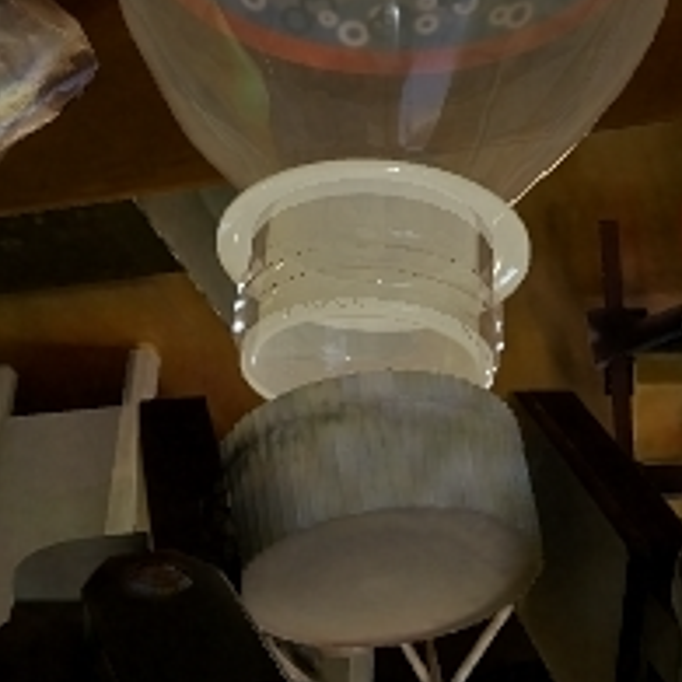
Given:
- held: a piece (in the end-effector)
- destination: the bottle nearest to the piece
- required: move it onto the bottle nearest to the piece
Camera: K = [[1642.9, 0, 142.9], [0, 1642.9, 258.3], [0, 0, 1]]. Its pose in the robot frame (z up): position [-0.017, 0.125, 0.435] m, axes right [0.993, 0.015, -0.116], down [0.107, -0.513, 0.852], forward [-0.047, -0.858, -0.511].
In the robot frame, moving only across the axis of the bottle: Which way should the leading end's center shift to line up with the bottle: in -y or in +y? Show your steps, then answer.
Move right ≈ -0.4 mm, along [0.99, 0.11, 0.00]
Move away from the camera ≈ -5.4 mm, along [0.11, -0.99, 0.00]
y: -0.4 × 0.11 + -5.4 × -0.99 = 5.3 mm
Final answer: +y

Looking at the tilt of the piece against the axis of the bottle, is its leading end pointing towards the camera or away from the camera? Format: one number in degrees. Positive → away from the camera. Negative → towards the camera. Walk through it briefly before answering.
If it were straight, the piece would be seen about 65° from end-on
It's seen about 59° from end-on
Its back end leans 65 - 59 = 6° towards the camera, so its leading end points away from the camera
Final answer: 6

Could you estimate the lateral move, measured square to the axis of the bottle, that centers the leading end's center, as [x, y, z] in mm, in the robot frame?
[-1.0, 5.3, 0.0]

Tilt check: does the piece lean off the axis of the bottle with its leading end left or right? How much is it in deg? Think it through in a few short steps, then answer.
Leading end at (365, 451)
10 mm back along its center line: (380, 540)
If it were straight, that would be at (360, 545)
The difference has a component of 20.2 px right
At about 10.45 px/mm, that's 20.2 / 10.45 = 1.9 mm
Its back end leans asin(1.9 / 10) = 11° that way, so its leading end points left
Final answer: left, 11 degrees

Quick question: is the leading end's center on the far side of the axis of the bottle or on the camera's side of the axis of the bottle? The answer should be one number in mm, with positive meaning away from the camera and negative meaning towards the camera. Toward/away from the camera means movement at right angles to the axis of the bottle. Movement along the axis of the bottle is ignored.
5.4

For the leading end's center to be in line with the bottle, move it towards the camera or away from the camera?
towards

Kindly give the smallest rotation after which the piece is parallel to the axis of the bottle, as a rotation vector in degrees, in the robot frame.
[7, -10, 0]

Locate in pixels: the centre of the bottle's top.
(365, 373)

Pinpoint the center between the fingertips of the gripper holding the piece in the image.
(351, 480)

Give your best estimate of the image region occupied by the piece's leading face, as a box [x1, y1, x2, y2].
[214, 365, 517, 525]

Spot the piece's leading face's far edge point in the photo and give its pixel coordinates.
(364, 524)

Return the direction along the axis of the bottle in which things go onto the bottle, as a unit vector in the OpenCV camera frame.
[0.12, -0.85, 0.51]

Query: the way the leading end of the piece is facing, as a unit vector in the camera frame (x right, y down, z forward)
[-0.07, -0.78, 0.62]

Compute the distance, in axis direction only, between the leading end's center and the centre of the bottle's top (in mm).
6.0 mm

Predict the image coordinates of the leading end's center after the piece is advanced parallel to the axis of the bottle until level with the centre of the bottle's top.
(368, 397)

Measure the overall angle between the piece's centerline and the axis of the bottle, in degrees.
13 degrees
